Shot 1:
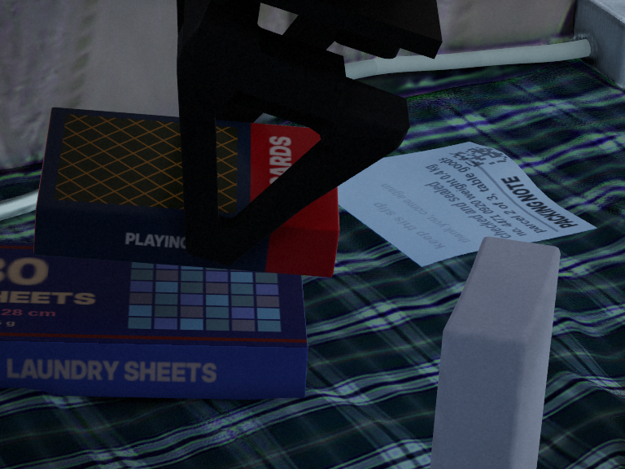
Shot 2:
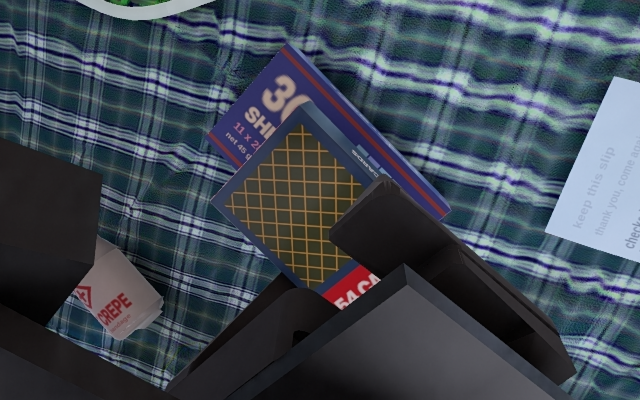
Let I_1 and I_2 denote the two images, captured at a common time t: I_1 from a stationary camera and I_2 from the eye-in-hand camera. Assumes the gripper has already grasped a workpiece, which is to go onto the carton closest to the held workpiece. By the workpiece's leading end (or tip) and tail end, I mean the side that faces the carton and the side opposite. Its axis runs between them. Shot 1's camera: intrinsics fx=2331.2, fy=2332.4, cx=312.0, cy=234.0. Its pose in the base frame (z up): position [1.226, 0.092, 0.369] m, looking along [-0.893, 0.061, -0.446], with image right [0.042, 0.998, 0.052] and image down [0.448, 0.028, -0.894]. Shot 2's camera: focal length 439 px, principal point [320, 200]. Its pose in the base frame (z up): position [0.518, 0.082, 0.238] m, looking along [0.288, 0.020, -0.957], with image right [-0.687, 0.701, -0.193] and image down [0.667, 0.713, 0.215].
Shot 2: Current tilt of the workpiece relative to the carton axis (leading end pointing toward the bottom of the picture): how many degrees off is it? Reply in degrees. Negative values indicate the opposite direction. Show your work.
Leading end at [337, 218]
10 mm back along its center line: [332, 226]
If it were straight, that would be at [333, 224]
The difference has a component of 2.7 px toward the bottom of the picture
At about 2.25 px/mm, that's 2.7 / 2.25 = 1.2 mm
Its tail end leans asin(1.2 / 10) = 7° that way, so its leading end points toward the top of the picture
Answer: -7

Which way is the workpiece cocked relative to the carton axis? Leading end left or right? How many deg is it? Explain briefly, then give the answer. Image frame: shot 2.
Leading end at [337, 218]
10 mm back along its center line: [332, 226]
If it were straight, that would be at [333, 224]
The difference has a component of 1.1 px left
At about 2.31 px/mm, that's 1.1 / 2.31 = 0.5 mm
Its tail end leans asin(0.5 / 10) = 3° that way, so its leading end points right
Answer: 3 deg right

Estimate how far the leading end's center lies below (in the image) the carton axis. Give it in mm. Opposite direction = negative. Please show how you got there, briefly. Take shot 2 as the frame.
Leading end at [337, 218], carton at [322, 173]
Gap along the axis ≈ 28.9 mm
Pushed straight on, it lands at [345, 203]
Its miss has a component of 29.8 px toward the bottom of the picture
Scale that way ≈ 1.92 px/mm
Offset = 29.8 / 1.92 = 15.5 mm
Answer: +15.5

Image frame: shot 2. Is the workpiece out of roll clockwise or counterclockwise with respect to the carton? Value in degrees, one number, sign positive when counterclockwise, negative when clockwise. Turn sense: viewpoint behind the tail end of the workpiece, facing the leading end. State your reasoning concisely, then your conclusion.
Across its leading end, its midline runs from [265, 146] to [406, 287]
Matched to the carton, that would run from [264, 146] to [407, 287]
So it's rolled about 1° clockwise
Answer: -1

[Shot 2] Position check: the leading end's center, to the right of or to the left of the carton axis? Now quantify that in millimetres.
12.1 mm right

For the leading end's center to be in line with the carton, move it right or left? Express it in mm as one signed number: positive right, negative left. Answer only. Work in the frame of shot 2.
-12.1

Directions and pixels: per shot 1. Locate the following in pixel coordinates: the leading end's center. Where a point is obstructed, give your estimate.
[186, 214]

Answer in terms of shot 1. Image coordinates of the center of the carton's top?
[122, 291]

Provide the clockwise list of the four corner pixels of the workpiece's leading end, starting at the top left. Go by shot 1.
[47, 154], [328, 175], [333, 279], [33, 257]

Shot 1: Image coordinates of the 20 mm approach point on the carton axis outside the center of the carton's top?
[123, 235]

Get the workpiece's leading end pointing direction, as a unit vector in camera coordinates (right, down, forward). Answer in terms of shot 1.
[-0.10, 0.83, 0.54]

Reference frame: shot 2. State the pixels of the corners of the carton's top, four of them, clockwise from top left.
[286, 40], [452, 210], [355, 293], [202, 138]

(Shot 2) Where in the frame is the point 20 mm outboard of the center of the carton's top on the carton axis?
[314, 179]

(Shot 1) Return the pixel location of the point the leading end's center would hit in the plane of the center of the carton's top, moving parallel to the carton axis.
[183, 297]

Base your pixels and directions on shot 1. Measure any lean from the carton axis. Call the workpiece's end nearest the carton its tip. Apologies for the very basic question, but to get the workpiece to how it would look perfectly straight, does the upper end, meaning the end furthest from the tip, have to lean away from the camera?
Yes

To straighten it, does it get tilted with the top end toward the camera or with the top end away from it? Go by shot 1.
Top away
